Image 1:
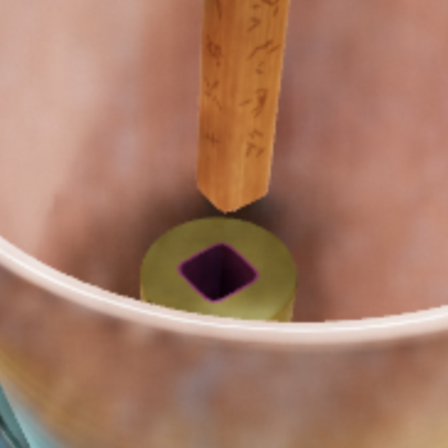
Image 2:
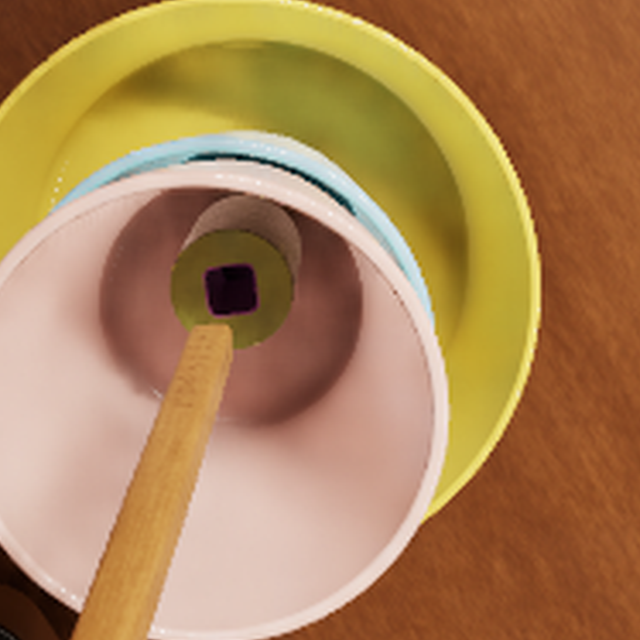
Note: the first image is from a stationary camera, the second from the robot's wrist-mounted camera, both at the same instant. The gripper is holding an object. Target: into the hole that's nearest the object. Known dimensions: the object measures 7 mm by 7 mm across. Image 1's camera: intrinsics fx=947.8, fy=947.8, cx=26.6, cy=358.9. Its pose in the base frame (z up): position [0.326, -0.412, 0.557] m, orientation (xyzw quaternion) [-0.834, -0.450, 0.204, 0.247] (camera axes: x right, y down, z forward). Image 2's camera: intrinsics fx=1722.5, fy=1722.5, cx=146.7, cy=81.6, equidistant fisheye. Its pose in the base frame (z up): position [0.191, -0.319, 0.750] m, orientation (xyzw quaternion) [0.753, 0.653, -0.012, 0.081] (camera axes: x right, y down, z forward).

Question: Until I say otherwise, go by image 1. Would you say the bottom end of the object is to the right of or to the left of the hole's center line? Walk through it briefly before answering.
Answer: Leading end at (231, 190), hole at (217, 271)
Gap along the axis ≈ 20.3 mm
Pushed straight in, it lands at (223, 297)
Its miss has a component of 7.4 px to the right
Scale that way ≈ 7.2 px/mm
Offset = 7.4 / 7.2 = 1.0 mm
Final answer: right
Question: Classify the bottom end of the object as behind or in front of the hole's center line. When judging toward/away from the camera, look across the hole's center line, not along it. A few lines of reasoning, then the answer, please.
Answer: Image 1: leading end at (231, 190), hole at (217, 271)
Image 2: leading end at (211, 343), hole at (231, 290)
Let g be the gap along the axis, d the offset away from image 1's camera, and s the offset to the right in image 1
s ≈ 1.0 mm
In image 1 it looks 10.0 mm out along the axis: 0.67 g + 0.75 d = 10.0
In image 2 it looks 9.5 mm out along the axis: 0.24 g - 0.94 d + 0.24 s = 9.5
Solving: g = 20.2 mm, d = -4.7 mm
Final answer: in front
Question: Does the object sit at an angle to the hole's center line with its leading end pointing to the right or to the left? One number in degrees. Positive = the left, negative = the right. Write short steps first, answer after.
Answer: Leading end at (231, 190)
10 mm back along its center line: (236, 126)
If it were straight, that would be at (235, 126)
The difference has a component of 0.1 px to the right
At about 8.9 px/mm, that's 0.1 / 8.9 = 0.0 mm
Its rear end leans asin(0.0 / 10) = 0° that way
Final answer: 0
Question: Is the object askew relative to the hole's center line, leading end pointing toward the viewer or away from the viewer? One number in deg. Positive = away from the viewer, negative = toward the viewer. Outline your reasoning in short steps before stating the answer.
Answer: If it were straight, the object would be seen about 47° from end-on
It's seen about 47° from end-on
Its rear end leans 47 - 47 = 0°
Final answer: 0
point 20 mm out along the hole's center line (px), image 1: (224, 166)
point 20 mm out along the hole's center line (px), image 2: (221, 317)
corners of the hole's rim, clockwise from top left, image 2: (203, 269), (251, 263), (258, 310), (210, 316)
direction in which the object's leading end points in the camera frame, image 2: [0.12, -0.11, 0.99]
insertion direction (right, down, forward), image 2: [0.12, -0.11, 0.99]
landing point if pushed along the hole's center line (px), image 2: (221, 314)
